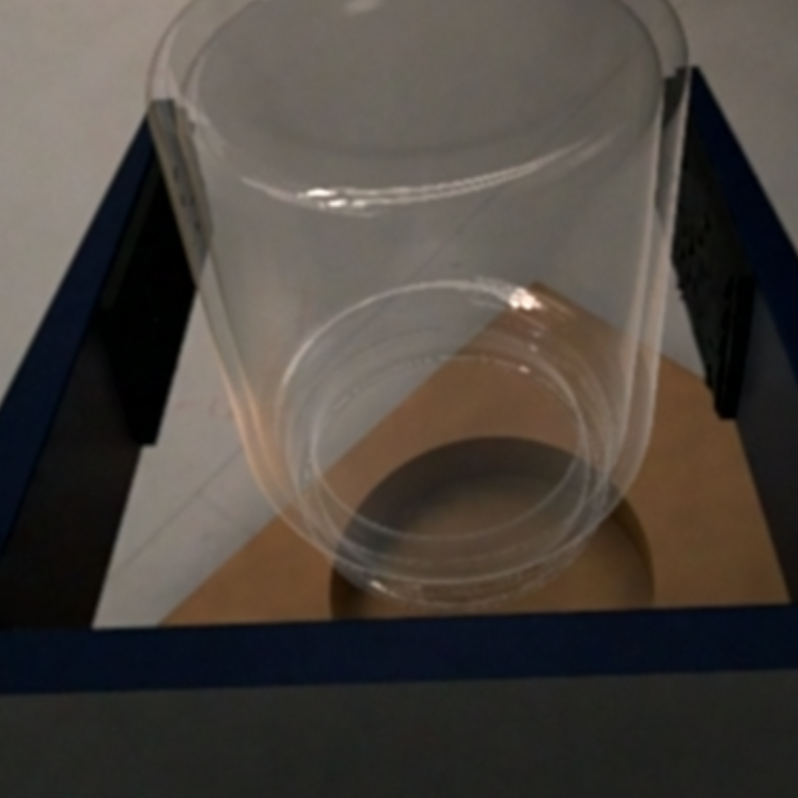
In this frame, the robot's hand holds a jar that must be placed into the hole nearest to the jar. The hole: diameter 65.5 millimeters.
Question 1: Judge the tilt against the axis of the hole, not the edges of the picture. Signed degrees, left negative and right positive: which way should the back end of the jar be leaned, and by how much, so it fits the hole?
-5°

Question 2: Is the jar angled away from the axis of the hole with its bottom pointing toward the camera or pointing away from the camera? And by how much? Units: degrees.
toward, 1 deg

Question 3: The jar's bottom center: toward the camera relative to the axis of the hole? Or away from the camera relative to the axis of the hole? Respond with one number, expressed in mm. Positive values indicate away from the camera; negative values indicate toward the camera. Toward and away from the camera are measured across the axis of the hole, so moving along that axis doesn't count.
12

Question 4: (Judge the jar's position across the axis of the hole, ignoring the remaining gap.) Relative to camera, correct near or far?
Near

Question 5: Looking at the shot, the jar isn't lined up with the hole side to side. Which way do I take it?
Right
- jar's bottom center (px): (451, 470)
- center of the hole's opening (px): (488, 573)
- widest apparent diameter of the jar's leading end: 308 px
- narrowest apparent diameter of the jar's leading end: 260 px
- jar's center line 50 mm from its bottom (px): (437, 294)
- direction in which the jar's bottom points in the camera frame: [0.07, 0.76, 0.65]

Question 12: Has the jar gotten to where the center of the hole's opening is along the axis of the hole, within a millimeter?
no
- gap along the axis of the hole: 20 mm
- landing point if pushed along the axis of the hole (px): (464, 522)
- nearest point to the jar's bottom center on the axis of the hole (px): (476, 521)
